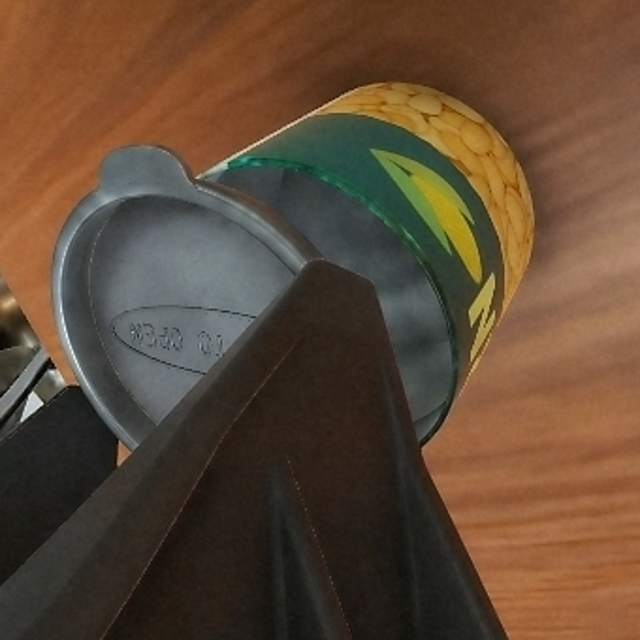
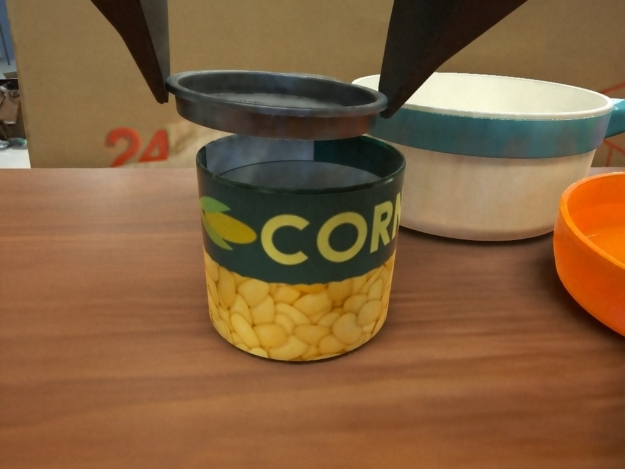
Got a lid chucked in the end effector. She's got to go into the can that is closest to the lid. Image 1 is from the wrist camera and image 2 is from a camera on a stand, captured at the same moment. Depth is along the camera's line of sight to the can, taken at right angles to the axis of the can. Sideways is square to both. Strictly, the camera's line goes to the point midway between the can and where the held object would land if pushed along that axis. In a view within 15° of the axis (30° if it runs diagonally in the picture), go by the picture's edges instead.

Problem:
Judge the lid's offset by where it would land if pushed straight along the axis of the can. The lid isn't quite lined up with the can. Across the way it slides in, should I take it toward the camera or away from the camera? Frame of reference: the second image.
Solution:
toward

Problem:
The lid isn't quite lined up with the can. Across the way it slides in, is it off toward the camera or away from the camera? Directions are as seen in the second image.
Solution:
away

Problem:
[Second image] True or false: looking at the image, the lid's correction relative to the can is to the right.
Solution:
True

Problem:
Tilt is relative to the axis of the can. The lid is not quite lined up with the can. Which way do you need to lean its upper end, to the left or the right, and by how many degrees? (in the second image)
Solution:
To the left, 4°
